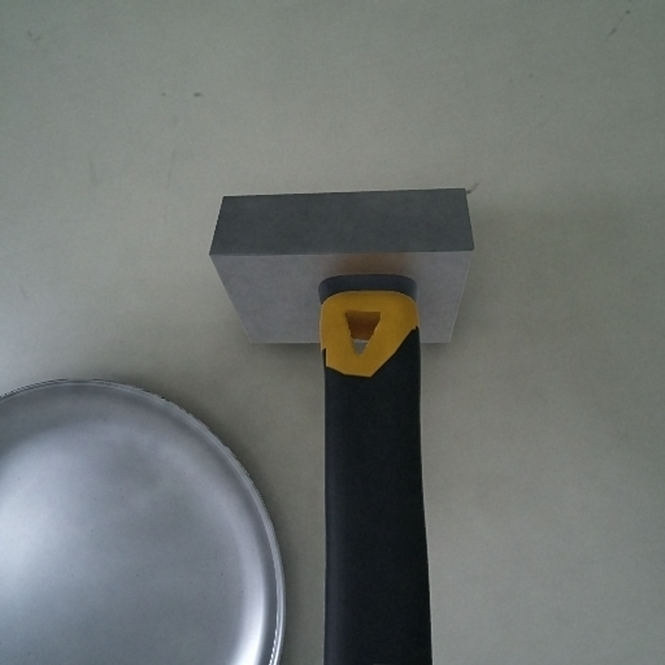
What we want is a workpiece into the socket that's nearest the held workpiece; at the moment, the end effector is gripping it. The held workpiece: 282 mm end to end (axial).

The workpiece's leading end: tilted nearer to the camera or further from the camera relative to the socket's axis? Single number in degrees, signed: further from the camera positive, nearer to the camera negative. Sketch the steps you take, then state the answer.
If it were straight, the workpiece would be seen about 54° from end-on
It's seen about 60° from end-on
Its back end leans 60 - 54 = 6° further from the camera, so its leading end points nearer to the camera
=> -6
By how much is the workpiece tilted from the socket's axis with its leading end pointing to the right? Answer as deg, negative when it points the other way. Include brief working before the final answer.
Leading end at (368, 300)
50 mm back along its center line: (369, 435)
If it were straight, that would be at (367, 431)
The difference has a component of 2.2 px to the right
At about 3.18 px/mm, that's 2.2 / 3.18 = 0.7 mm
Its back end leans asin(0.7 / 50) = 1° that way, so its leading end points to the left
=> -1
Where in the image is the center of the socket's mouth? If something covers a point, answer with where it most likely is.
(367, 295)
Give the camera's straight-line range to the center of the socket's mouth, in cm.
17.0 cm
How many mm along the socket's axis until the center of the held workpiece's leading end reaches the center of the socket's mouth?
2.2 mm
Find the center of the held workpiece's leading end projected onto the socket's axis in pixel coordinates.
(367, 300)
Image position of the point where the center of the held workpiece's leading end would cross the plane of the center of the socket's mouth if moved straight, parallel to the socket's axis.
(368, 295)
